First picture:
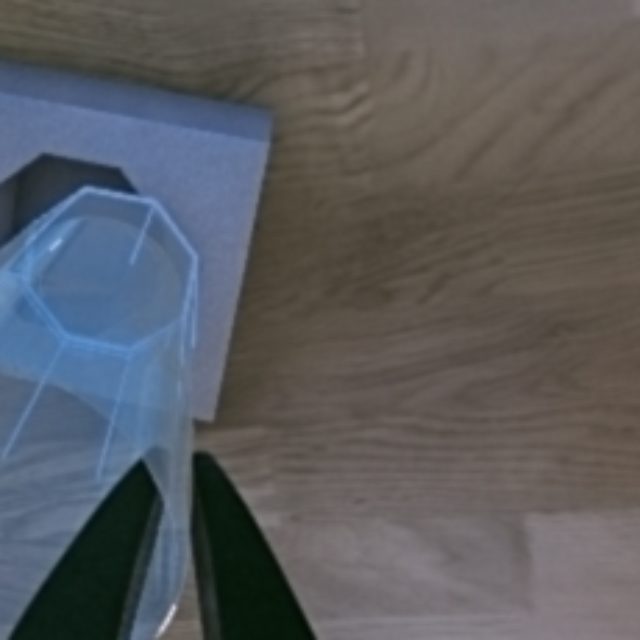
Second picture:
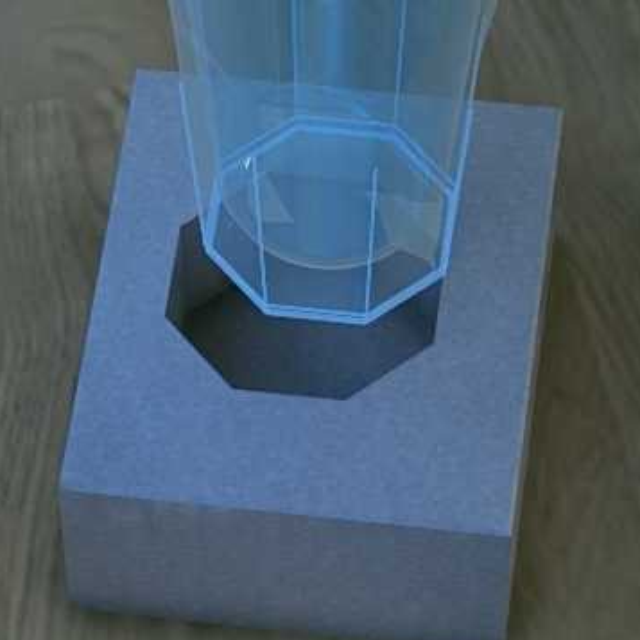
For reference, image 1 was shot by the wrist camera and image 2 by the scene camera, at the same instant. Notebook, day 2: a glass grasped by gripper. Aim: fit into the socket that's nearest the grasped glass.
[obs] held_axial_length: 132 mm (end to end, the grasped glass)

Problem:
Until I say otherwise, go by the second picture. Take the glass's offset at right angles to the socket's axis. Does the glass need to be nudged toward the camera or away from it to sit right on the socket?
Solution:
Toward it
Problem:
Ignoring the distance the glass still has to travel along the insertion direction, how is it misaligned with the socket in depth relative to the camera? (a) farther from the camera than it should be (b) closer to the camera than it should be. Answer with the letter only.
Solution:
a
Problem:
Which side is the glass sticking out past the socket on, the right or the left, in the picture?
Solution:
right
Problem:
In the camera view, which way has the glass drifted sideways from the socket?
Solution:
To the right
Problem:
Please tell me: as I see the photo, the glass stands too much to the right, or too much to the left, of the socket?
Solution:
Too much to the right
